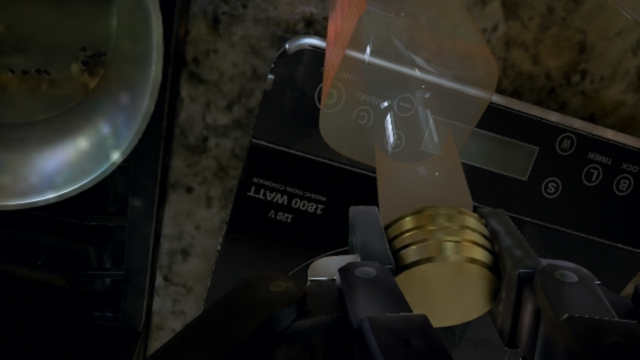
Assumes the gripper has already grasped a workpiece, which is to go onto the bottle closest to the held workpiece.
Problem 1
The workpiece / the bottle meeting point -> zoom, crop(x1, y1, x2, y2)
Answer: crop(340, 130, 540, 330)
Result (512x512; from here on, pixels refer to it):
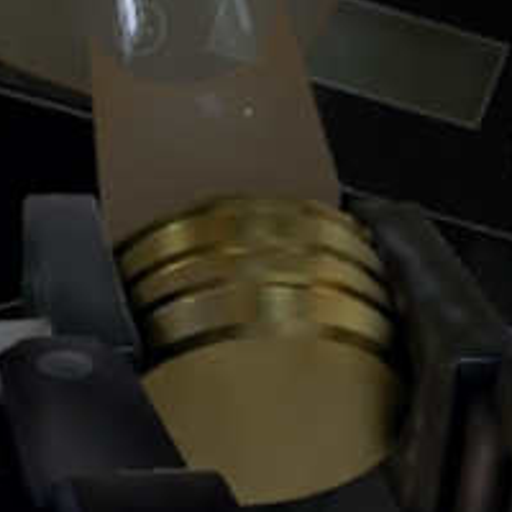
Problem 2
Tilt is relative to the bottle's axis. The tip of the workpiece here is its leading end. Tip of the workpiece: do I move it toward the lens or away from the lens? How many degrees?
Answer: Away from the lens, 11.8°
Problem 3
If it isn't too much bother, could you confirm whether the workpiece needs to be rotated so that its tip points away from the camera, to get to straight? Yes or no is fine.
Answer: Yes
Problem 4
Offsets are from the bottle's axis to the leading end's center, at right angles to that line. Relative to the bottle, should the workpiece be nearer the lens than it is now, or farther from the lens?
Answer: Nearer
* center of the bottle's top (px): (219, 206)
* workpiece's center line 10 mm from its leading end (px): (248, 370)
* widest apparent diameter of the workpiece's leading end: 301 px
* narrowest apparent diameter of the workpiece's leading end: 183 px
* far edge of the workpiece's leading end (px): (250, 375)
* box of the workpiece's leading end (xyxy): [86, 191, 385, 377]
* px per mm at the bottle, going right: 9.7
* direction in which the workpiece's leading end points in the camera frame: [0.00, -0.71, 0.70]
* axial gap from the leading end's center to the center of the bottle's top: 5.3 mm
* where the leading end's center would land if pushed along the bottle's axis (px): (228, 259)
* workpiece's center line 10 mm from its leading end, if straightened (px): (246, 356)
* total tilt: 11.9 degrees
